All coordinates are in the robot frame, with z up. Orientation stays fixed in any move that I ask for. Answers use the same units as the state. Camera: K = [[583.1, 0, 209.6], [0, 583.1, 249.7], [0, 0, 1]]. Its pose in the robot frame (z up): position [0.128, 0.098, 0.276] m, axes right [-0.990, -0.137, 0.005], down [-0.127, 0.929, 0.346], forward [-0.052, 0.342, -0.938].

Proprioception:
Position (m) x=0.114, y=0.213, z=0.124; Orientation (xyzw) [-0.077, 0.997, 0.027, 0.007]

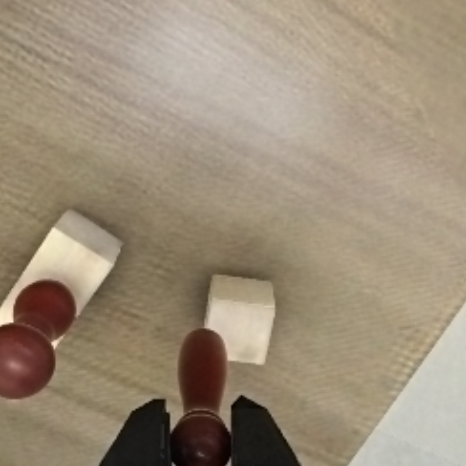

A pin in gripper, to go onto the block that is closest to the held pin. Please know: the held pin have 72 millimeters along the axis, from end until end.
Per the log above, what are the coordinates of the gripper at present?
x=0.114, y=0.213, z=0.124
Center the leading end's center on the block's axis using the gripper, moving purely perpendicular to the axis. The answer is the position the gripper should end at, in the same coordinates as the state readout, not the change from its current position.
x=0.098, y=0.217, z=0.124
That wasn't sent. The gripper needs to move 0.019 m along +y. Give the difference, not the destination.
x=0.000, y=0.019, z=0.000
